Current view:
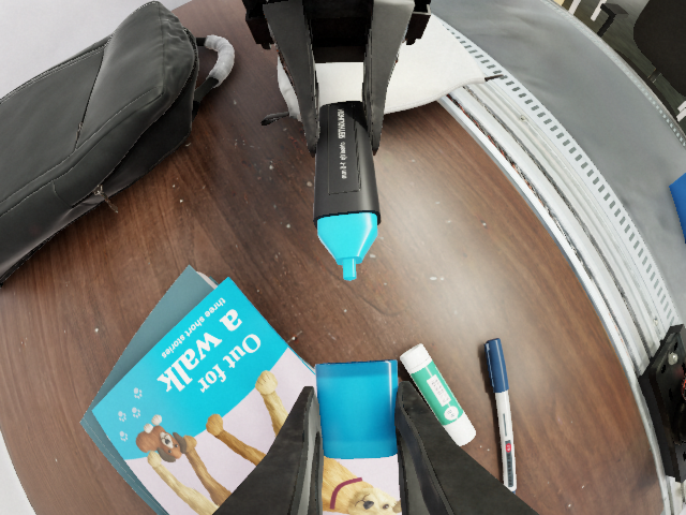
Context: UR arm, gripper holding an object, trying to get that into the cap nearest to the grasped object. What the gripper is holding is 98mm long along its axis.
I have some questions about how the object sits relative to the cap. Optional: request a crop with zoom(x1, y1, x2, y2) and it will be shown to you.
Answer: zoom(210, 180, 430, 400)
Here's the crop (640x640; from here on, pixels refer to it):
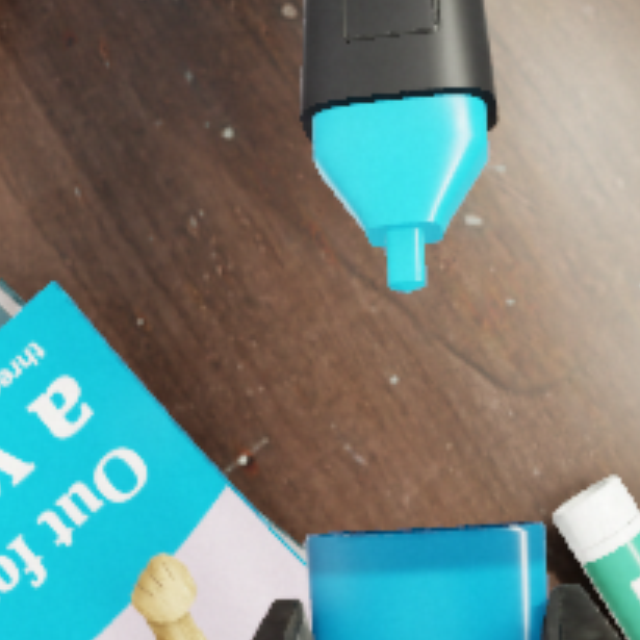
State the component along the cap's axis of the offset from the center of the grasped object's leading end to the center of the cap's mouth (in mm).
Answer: 29.4 mm
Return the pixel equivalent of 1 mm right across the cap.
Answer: 8.8
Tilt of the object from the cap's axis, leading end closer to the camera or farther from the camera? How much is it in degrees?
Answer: closer, 8°
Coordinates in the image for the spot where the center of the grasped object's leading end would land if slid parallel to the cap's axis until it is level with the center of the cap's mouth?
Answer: (420, 528)
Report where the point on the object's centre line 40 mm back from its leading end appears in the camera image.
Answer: (396, 36)
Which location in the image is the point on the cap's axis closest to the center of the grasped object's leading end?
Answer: (411, 281)
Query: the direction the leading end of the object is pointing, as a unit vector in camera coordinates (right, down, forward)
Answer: [0.03, 0.90, -0.43]
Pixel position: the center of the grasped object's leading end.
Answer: (407, 292)
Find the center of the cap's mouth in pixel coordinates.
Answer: (425, 530)
